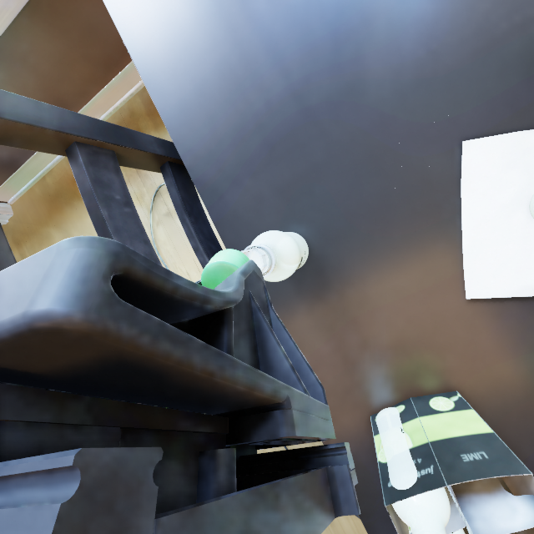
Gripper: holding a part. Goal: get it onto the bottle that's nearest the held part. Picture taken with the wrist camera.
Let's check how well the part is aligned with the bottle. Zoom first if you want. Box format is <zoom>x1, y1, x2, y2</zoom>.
<zoom>190, 220, 290, 320</zoom>
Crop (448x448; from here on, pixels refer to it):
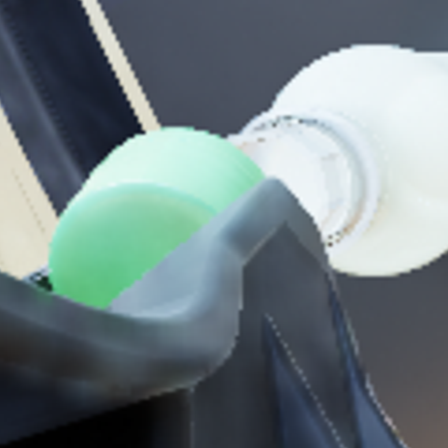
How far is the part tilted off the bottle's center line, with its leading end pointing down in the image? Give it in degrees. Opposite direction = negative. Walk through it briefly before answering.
Leading end at (186, 221)
10 mm back along its center line: (165, 255)
If it were straight, that would be at (153, 232)
The difference has a component of 25.7 px down in the image
At about 8.29 px/mm, that's 25.7 / 8.29 = 3.1 mm
Its rear end leans asin(3.1 / 10) = 18° that way, so its leading end points up in the image
Answer: -18
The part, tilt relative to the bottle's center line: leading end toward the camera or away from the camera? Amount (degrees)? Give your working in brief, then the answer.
Leading end at (186, 221)
10 mm back along its center line: (165, 255)
If it were straight, that would be at (153, 232)
The difference has a component of 2.4 px toward the camera
At about 7.55 px/mm, that's 2.4 / 7.55 = 0.3 mm
Its rear end leans asin(0.3 / 10) = 2° that way, so its leading end points away from the camera
Answer: Away, 2°
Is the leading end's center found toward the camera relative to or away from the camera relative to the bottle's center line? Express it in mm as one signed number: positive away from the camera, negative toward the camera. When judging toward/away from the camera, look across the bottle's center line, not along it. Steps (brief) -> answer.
Leading end at (186, 221), bottle at (265, 194)
Gap along the axis ≈ 25.2 mm
Pushed straight on, it lands at (252, 200)
Its miss has a component of 14.0 px away from the camera
Scale that way ≈ 6.25 px/mm
Offset = 14.0 / 6.25 = 2.2 mm
Answer: 2.2
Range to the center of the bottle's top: 16.9 cm
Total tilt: 18°
